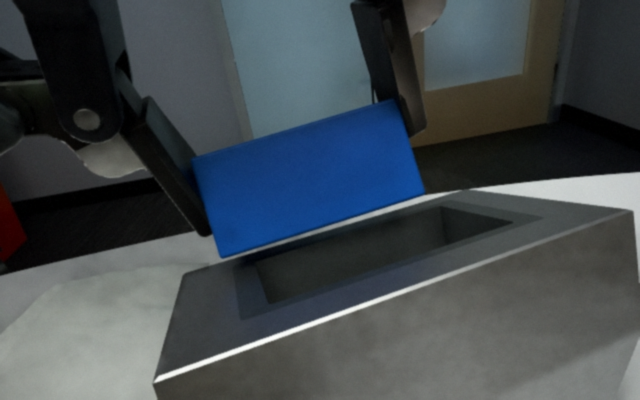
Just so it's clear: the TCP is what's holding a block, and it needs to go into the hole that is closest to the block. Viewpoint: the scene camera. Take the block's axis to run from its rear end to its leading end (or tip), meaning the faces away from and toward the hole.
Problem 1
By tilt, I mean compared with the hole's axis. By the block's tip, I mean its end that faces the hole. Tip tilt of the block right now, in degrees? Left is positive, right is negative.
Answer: -5°
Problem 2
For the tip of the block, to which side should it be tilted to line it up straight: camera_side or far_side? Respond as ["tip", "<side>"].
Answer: ["tip", "far_side"]
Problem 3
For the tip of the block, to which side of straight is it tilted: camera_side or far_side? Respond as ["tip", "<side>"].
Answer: ["tip", "camera_side"]
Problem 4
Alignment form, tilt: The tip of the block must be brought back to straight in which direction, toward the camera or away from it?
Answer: The tip must be brought back 10° away from the camera.
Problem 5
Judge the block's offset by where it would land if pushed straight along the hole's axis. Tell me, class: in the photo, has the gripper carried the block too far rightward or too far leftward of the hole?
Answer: It has carried it too far leftward.
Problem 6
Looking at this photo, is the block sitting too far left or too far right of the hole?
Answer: It's sitting too far left.
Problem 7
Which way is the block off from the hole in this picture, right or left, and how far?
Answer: Left, 13 mm
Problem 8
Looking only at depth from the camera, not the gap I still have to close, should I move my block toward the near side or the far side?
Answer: Toward the near side.
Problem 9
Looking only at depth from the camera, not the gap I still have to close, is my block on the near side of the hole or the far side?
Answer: It's on the far side.
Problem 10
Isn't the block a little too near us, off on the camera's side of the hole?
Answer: No
